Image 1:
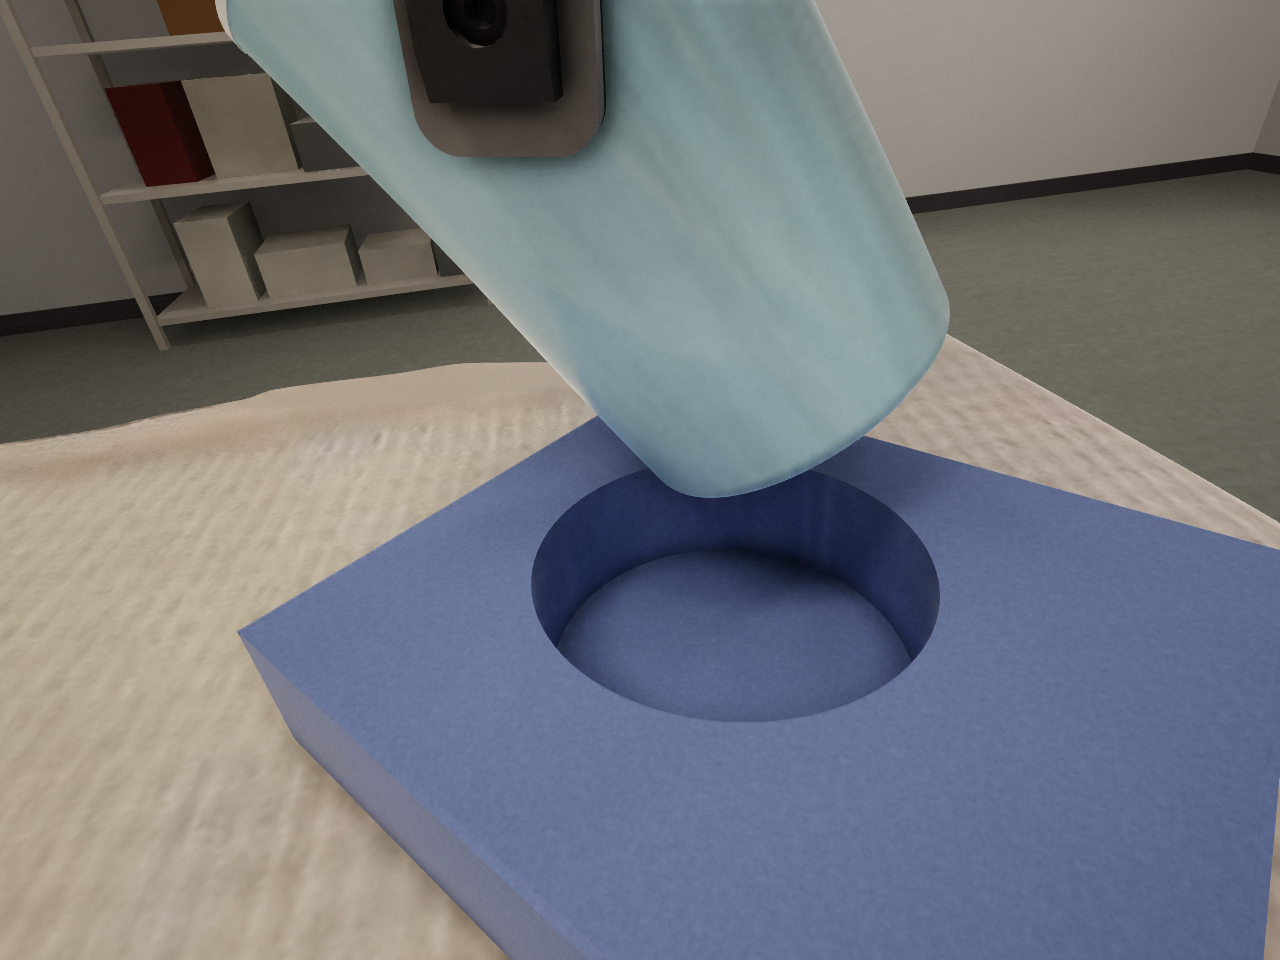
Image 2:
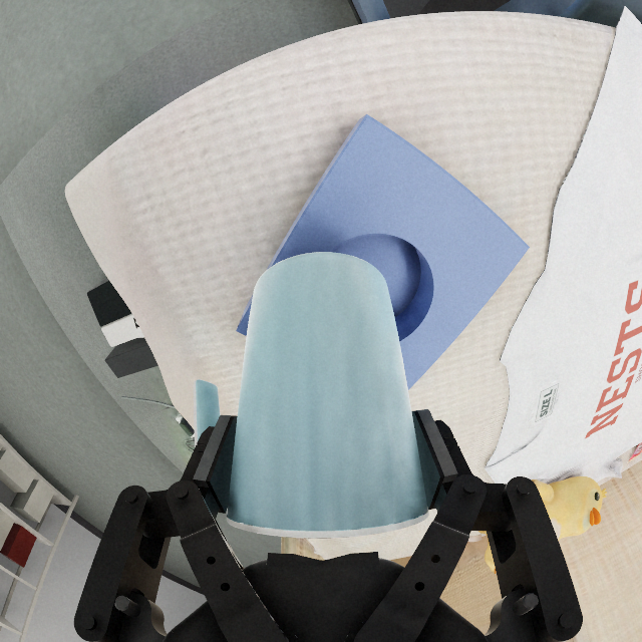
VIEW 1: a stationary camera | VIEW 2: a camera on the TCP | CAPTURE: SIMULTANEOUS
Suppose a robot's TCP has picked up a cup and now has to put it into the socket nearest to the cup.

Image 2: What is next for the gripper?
Swing the cup's rear end 5° right and 32° to the near side, pivoting on its leading end. Shift the cup 26.4 mm right and 19.1 mm to the far side. Then guide it straight in.
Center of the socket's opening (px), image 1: x=726, y=559
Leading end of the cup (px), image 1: x=795, y=394
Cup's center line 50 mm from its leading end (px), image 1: x=651, y=184
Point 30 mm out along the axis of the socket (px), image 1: x=725, y=419
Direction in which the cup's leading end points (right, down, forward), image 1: [0.60, 0.70, 0.39]
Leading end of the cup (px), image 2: x=320, y=290
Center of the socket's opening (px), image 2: x=372, y=296
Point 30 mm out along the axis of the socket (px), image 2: x=381, y=323
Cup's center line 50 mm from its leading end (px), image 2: x=323, y=389
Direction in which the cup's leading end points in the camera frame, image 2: [-0.03, -0.89, 0.46]
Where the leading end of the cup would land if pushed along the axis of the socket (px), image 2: x=319, y=275
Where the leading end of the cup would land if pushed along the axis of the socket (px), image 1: x=791, y=475

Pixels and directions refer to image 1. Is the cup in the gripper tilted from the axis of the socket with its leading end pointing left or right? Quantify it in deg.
Right, 33°

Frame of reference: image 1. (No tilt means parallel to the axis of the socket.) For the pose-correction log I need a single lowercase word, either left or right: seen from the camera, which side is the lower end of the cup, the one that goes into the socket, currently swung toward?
right

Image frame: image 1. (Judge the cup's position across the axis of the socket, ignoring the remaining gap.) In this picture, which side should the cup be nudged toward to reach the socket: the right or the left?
It should be nudged toward the left.
